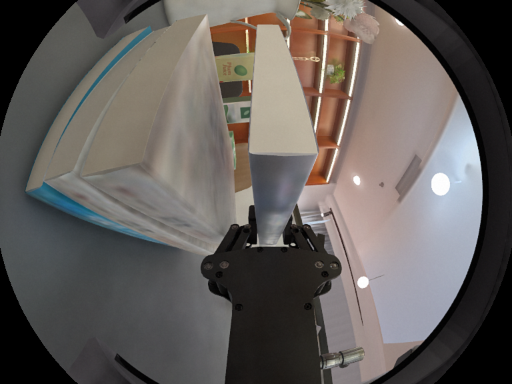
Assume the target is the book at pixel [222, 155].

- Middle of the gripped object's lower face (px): [258, 154]
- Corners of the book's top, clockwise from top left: [207, 12], [233, 155], [238, 246], [141, 164]
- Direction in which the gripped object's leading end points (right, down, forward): [-1.00, 0.00, 0.04]
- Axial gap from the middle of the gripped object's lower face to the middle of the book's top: 37.0 mm
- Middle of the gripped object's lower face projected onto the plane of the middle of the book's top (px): [224, 157]
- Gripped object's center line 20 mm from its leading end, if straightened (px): [277, 153]
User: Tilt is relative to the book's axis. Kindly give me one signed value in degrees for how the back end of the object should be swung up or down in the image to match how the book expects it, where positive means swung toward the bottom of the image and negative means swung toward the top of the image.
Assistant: -4.1°
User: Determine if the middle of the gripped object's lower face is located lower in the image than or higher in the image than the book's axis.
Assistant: Lower
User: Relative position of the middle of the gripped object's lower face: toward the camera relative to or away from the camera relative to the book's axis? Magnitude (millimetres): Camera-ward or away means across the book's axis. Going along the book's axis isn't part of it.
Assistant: Unclear from this view: probably between 1.0 mm away and 29.0 mm away. A closer look or another angle would help.
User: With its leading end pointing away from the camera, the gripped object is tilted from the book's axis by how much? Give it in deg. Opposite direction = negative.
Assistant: 4.8
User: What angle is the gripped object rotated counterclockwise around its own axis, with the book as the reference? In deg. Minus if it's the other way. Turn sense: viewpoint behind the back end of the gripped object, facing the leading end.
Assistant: -3.5
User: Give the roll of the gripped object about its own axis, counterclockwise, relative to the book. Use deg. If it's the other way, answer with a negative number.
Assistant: -3.5
